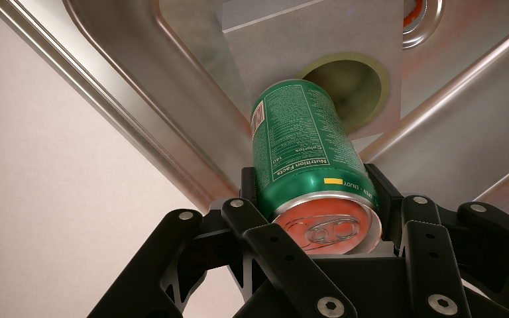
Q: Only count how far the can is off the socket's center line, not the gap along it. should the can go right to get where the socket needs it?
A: yes
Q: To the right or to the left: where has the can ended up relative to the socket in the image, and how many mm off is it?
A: To the left, 30 mm
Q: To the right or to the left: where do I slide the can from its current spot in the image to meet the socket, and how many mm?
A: To the right, 30 mm
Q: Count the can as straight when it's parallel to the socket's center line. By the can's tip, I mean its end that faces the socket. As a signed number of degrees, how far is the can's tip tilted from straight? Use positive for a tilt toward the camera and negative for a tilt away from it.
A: -9°
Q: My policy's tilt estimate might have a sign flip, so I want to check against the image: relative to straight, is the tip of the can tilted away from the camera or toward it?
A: The tip is tilted away from the camera.
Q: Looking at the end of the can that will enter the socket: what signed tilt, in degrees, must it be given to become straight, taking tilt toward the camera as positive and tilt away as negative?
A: 9°
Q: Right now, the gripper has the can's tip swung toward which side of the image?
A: Left
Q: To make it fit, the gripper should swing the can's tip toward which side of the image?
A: Right
